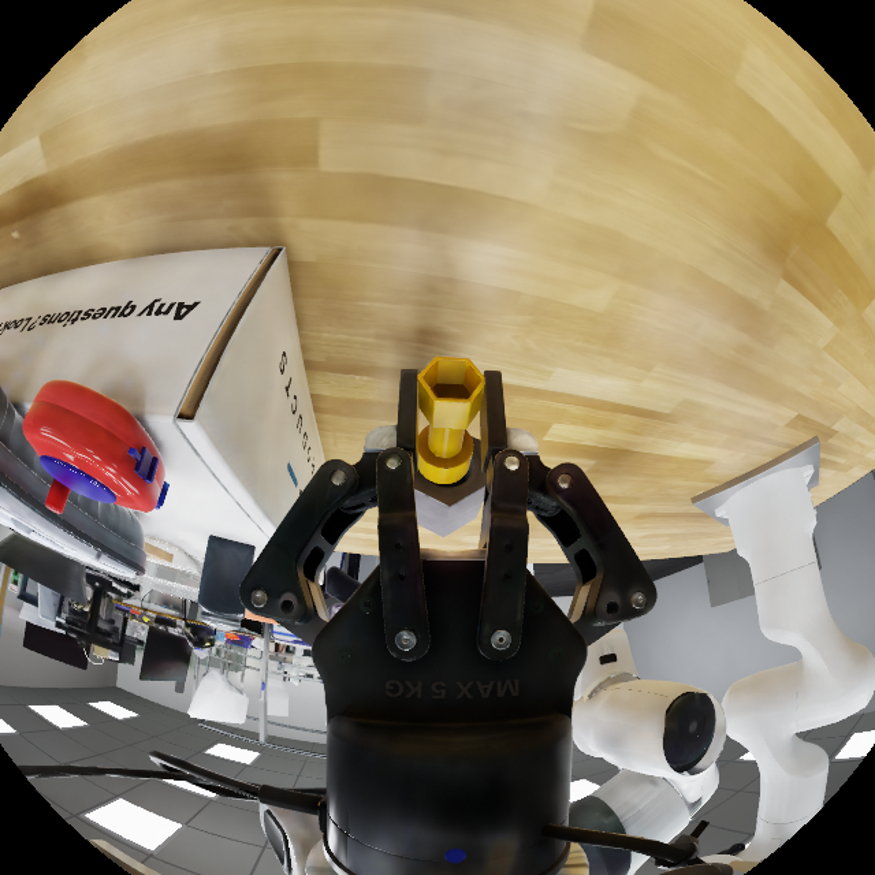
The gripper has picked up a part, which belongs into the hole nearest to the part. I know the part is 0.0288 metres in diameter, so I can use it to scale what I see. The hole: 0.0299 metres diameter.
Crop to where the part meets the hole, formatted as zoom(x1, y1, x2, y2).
zoom(310, 320, 520, 530)
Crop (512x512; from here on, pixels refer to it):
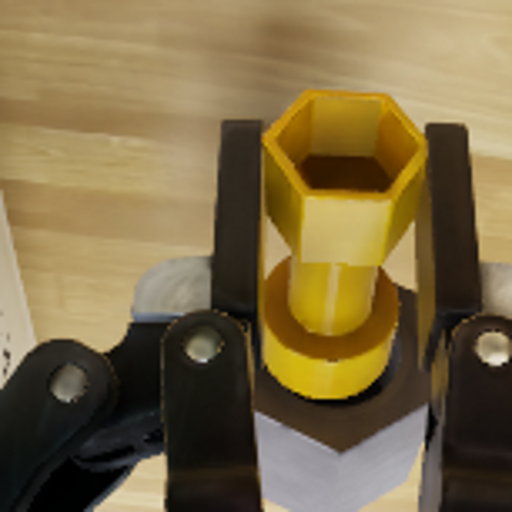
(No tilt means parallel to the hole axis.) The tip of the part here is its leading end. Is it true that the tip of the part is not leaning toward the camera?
No
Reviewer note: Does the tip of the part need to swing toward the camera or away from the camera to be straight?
The tip needs to swing 2° away from the camera.
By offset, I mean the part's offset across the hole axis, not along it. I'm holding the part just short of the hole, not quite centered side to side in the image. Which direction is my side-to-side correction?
Rightward.
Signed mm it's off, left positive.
2 mm
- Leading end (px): (325, 342)
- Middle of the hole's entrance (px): (334, 347)
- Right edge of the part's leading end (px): (390, 350)
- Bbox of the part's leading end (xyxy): [260, 288, 390, 400]
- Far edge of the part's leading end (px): (332, 289)
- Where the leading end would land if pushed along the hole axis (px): (324, 347)
